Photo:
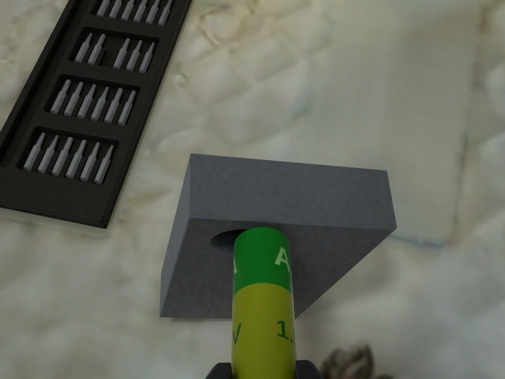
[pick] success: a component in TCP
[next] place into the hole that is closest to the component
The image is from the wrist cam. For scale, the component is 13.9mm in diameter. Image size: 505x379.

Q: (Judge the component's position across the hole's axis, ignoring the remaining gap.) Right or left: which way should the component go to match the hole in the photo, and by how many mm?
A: Left, 5.3 mm
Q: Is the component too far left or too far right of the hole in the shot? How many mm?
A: Right, 5.3 mm
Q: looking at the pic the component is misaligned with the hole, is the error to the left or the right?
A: to the right
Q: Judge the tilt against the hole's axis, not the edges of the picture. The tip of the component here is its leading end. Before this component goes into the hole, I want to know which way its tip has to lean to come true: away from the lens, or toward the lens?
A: Toward the lens
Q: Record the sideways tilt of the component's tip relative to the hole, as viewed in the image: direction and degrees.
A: Right, 2°
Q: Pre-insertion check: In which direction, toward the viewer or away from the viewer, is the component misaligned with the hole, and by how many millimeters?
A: Toward the viewer, 7.7 mm
